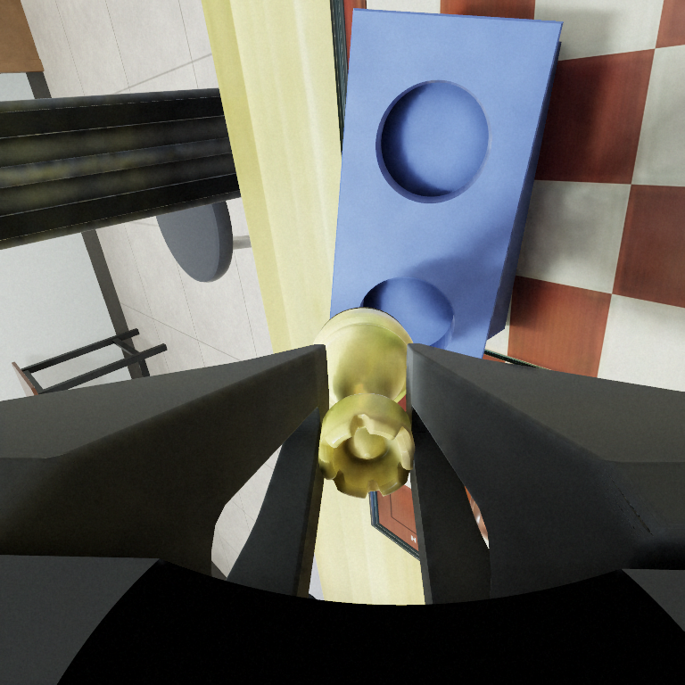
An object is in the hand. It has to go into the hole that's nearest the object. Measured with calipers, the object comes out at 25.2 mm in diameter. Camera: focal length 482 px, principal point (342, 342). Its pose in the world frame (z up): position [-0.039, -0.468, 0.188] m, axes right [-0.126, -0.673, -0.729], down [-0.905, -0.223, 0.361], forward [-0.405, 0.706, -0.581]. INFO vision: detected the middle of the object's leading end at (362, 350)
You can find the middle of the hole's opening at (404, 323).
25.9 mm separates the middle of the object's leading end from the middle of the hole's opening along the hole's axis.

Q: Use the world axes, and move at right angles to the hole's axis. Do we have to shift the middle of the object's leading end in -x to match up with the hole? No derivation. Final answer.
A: yes

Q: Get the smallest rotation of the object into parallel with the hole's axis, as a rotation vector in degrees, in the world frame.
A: [-10, 1, 1]

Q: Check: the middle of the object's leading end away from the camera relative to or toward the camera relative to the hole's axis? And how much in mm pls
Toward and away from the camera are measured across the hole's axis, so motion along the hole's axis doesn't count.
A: toward, 1.0 mm

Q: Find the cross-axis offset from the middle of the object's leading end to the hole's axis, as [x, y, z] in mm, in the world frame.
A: [-3.9, -6.5, -4.8]

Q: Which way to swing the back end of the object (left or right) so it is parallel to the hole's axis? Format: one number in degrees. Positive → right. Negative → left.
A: -10

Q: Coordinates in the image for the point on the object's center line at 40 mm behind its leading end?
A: (367, 455)

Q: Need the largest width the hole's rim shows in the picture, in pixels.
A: 98 px

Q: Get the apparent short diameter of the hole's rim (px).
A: 89 px

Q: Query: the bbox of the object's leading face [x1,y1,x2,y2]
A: [314, 306, 410, 391]

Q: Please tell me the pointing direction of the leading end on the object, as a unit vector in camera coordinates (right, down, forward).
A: [0.02, -0.43, 0.90]

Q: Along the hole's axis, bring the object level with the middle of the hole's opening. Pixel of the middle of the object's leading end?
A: (376, 312)

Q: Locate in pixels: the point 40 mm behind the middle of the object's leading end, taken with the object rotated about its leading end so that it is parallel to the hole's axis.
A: (326, 452)

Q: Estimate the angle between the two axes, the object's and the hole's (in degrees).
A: 10°
